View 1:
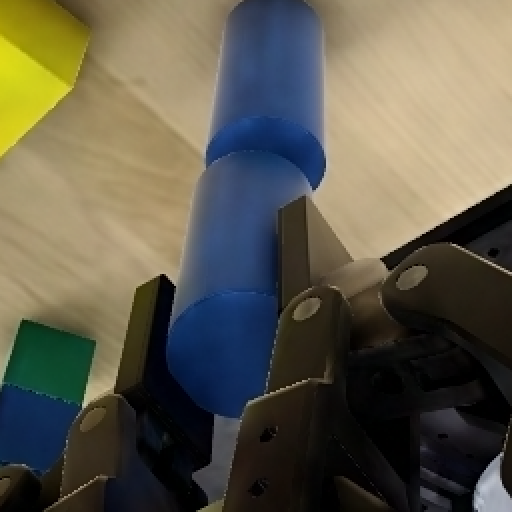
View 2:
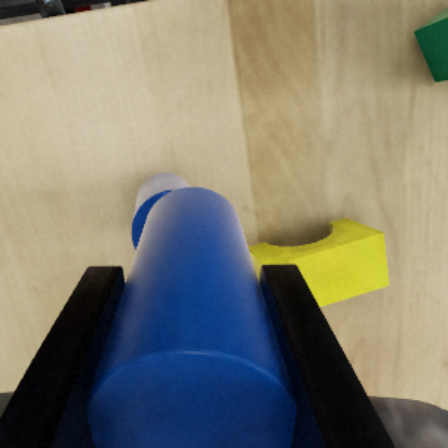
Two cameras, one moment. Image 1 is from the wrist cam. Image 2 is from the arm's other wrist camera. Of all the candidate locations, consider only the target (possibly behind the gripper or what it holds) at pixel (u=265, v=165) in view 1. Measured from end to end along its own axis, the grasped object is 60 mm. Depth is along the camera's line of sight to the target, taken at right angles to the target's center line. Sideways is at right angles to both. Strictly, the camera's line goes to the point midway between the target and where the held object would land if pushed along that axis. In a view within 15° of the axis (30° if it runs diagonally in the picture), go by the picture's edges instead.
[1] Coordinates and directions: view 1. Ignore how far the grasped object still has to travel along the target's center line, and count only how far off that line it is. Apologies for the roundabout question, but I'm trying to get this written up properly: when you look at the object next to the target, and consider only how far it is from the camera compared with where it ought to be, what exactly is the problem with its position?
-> It's too far from the camera
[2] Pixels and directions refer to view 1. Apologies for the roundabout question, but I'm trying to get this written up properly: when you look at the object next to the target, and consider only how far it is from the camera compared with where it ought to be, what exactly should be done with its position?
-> Move it closer to the camera
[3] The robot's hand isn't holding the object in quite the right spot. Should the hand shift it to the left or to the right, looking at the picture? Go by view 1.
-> It should shift it to the right.
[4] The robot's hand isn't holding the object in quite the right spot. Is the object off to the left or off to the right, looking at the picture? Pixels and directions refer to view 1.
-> It's off to the left.
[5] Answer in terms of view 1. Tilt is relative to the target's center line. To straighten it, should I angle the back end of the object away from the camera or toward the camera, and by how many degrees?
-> Away from the camera, 14 degrees
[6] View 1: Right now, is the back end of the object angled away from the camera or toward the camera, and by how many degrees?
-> Toward the camera, 14 degrees
